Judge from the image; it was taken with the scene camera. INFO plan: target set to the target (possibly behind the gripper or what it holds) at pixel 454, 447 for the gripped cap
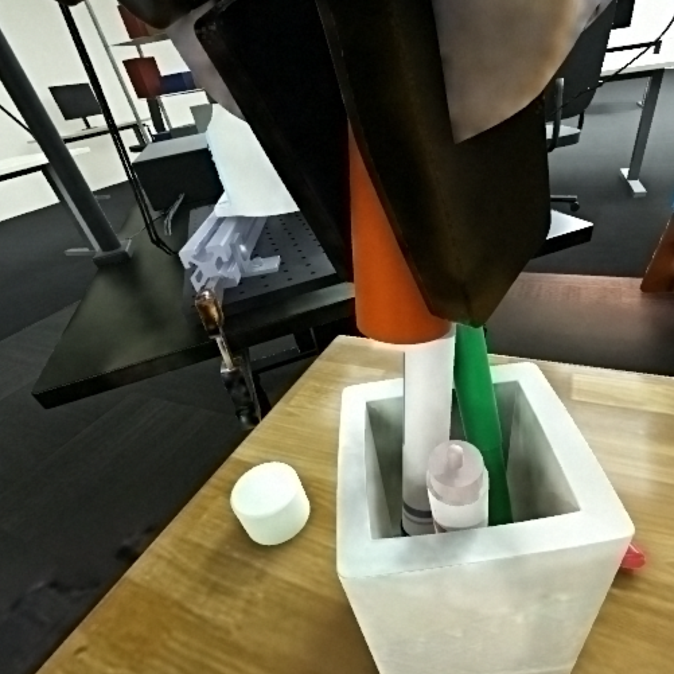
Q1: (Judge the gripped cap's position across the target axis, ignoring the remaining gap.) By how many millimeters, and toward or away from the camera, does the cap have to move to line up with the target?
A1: 0.9 mm toward the camera.

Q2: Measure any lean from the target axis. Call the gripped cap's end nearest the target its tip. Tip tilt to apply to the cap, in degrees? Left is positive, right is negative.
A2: -6°

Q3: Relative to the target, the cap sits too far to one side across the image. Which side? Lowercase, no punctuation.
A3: left

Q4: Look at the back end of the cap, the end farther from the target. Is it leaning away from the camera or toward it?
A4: Away
